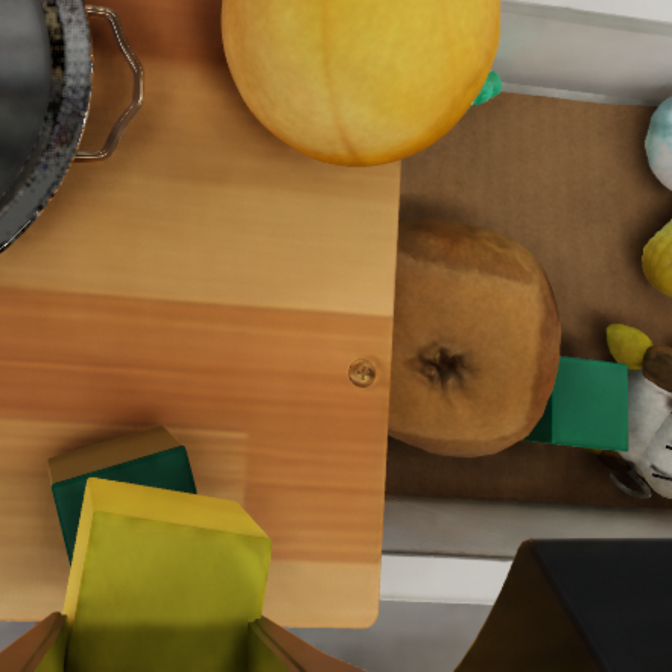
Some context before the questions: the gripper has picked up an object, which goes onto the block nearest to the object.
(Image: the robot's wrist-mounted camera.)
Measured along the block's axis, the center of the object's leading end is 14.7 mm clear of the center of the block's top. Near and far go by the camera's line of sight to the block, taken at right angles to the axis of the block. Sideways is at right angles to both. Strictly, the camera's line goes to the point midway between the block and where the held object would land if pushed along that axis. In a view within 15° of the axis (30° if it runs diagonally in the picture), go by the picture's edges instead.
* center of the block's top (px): (136, 534)
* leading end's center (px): (149, 568)
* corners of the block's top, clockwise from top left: (50, 483), (187, 444), (220, 584), (83, 627)
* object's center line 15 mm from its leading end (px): (158, 593)
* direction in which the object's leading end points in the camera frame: [-0.11, 0.13, 0.99]
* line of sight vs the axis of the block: 17°
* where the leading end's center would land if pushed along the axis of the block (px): (139, 545)
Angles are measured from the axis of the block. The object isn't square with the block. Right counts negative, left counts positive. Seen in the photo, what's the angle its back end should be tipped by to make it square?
-2°
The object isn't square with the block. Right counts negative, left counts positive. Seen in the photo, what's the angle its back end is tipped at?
2°
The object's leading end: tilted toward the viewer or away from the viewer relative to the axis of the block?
away
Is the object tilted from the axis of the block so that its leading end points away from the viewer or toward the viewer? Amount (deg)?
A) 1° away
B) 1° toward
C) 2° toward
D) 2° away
D
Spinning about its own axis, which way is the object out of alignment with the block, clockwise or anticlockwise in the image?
It's out clockwise.
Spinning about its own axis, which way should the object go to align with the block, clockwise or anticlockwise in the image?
It should go anticlockwise.
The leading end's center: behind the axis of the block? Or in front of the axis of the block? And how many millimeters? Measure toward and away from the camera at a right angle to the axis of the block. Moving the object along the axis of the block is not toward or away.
2.3 mm behind
